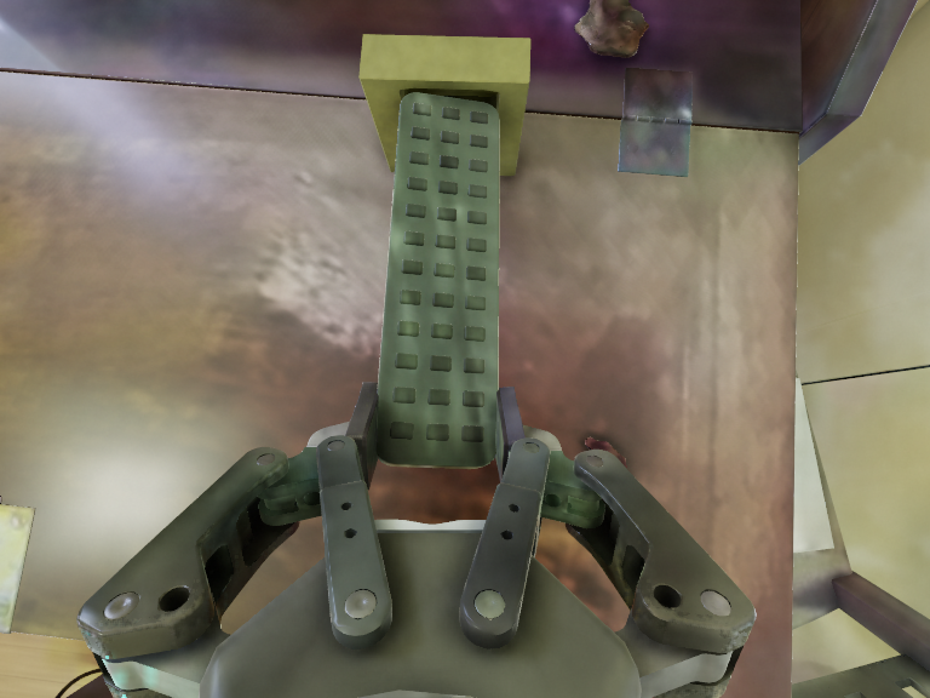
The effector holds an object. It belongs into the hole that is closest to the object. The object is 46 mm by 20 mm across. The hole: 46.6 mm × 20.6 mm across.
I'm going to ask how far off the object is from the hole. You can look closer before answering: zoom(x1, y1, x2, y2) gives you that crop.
zoom(160, 40, 630, 510)
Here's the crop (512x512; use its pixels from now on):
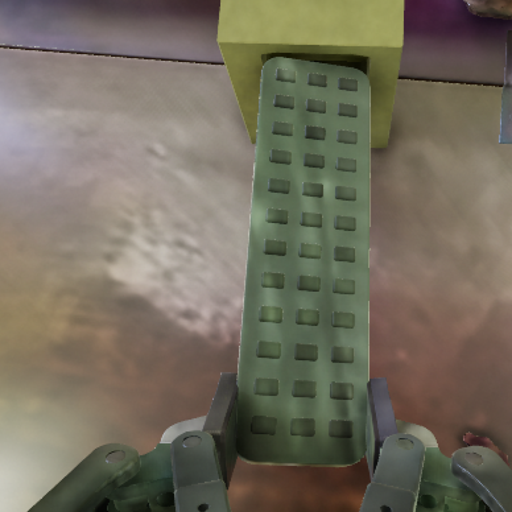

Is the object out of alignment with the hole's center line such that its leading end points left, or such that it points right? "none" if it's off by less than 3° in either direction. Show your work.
Leading end at (315, 76)
50 mm back along its center line: (310, 176)
If it were straight, that would be at (308, 184)
The difference has a component of 1.6 px right
At about 2.42 px/mm, that's 1.6 / 2.42 = 0.7 mm
Its tail end leans asin(0.7 / 50) = 1° that way, so its leading end points left
So: none

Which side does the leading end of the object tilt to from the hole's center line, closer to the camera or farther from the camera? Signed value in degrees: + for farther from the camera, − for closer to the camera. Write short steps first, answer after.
Leading end at (315, 76)
50 mm back along its center line: (310, 176)
If it were straight, that would be at (308, 184)
The difference has a component of 7.2 px closer to the camera
At about 1.1 px/mm, that's 7.2 / 1.1 = 6.5 mm
Its tail end leans asin(6.5 / 50) = 7° that way, so its leading end points farther from the camera
So: 7

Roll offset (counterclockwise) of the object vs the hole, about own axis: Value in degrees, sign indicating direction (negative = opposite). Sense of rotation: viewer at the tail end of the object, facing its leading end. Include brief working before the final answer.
Across its leading end, its midline runs from (270, 70) to (359, 83)
Matched to the hole, that would run from (270, 76) to (360, 77)
So it's rolled about 10° clockwise
So: -10

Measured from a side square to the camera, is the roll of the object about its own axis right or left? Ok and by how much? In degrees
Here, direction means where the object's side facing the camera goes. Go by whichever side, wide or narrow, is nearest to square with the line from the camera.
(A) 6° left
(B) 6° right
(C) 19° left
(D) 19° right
B

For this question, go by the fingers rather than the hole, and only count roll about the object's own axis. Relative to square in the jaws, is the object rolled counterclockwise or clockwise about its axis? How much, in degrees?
Clockwise, 7°
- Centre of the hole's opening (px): (316, 70)
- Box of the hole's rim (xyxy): [259, 52, 371, 86]
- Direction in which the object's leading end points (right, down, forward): [0.02, -0.96, 0.29]
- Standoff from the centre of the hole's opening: 3.1 mm
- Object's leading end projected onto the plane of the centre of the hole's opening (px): (315, 70)
